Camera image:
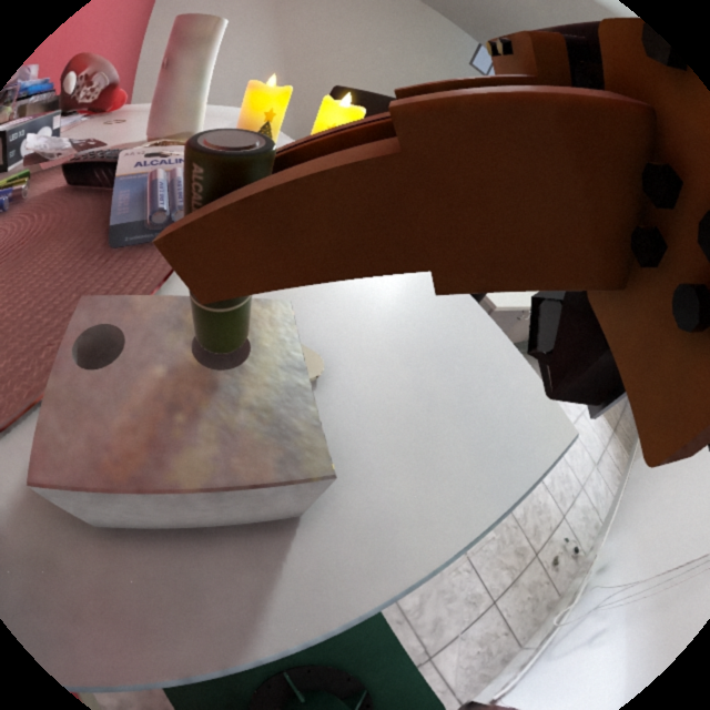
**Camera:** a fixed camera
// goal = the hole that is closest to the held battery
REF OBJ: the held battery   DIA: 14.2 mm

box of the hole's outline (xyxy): [191, 324, 250, 370]
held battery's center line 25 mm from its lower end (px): (221, 261)
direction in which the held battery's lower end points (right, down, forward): [-0.33, 0.53, 0.78]
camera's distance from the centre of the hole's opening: 8.4 cm
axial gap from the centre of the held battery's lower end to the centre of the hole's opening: 4 mm
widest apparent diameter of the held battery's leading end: 49 px
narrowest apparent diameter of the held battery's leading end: 41 px
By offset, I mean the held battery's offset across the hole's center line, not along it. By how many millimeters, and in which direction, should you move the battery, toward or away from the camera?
1 mm toward the camera
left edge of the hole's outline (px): (191, 344)
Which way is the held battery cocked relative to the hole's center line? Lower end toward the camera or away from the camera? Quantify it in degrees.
9° away
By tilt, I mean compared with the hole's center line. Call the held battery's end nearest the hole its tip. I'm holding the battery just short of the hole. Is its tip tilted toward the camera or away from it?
Away from the camera.
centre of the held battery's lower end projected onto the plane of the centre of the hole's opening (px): (221, 344)
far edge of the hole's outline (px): (222, 324)
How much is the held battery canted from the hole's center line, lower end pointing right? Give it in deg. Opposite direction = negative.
3
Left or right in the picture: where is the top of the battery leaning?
Left
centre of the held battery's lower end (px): (222, 334)
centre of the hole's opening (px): (221, 346)
